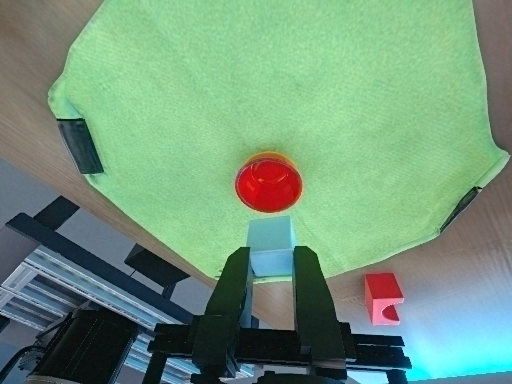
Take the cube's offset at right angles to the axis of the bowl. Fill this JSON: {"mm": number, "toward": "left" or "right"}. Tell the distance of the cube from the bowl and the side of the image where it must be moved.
{"mm": 5.2, "toward": "left"}
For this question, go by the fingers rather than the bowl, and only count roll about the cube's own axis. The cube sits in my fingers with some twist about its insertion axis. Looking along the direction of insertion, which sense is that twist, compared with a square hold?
Counterclockwise
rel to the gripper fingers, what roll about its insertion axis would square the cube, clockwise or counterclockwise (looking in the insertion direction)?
clockwise
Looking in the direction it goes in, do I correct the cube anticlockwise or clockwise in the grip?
clockwise
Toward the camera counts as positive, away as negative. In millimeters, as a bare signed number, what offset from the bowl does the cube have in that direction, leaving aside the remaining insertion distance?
-7.9
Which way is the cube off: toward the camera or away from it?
Away from the camera, 7.9 mm.
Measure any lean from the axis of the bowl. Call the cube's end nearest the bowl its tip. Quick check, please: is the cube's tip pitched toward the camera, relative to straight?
Yes
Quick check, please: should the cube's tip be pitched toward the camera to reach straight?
No
